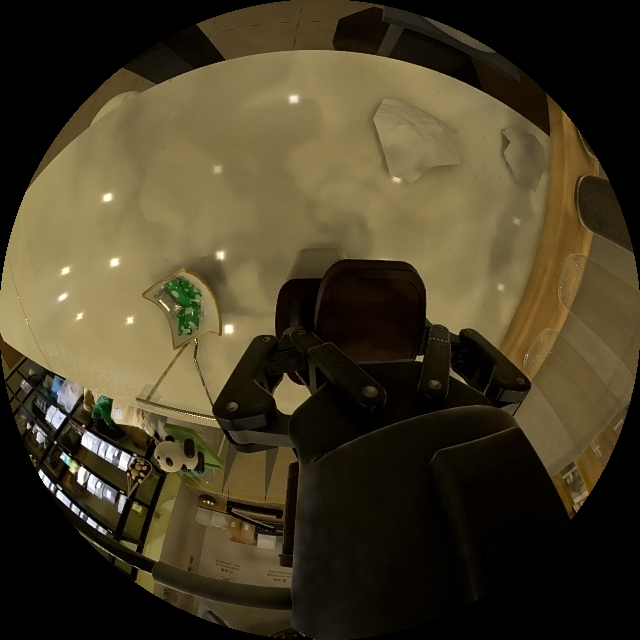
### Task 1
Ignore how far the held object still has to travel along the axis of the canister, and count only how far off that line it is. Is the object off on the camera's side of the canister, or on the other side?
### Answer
the camera's side
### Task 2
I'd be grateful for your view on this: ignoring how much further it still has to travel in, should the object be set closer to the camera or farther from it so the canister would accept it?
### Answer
farther
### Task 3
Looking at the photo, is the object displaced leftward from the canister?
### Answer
No
